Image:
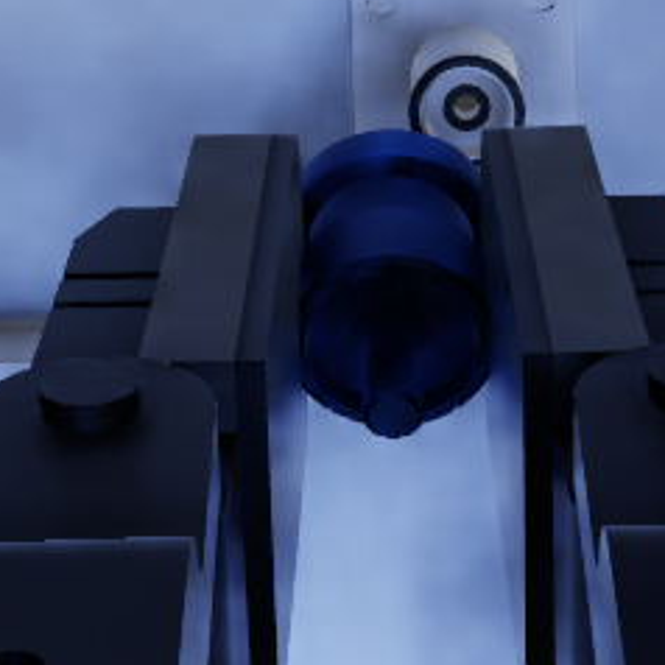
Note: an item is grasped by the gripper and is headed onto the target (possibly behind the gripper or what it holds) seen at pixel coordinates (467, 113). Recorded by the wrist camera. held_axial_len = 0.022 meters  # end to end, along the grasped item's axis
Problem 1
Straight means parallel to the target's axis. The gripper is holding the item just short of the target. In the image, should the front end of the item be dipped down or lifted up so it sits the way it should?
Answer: down

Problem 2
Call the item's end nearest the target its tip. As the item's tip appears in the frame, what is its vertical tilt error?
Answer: Tip tilted up

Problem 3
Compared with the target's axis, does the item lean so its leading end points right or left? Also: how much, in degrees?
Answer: 1.2° left

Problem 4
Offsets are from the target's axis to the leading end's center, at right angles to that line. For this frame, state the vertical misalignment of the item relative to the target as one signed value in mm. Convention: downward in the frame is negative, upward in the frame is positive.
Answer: -6 mm

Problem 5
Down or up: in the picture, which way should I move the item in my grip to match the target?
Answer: up
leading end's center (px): (391, 214)
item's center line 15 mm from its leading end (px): (392, 344)
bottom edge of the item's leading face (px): (390, 301)
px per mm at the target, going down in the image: 13.7
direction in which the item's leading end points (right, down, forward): [0.02, -0.45, 0.89]

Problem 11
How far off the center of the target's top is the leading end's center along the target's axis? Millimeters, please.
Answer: Hard to tell from nearly end-on: probably 0 to 14 mm. A side view would settle it.
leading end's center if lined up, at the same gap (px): (468, 128)
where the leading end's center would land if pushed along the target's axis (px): (392, 197)
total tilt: 20.3°
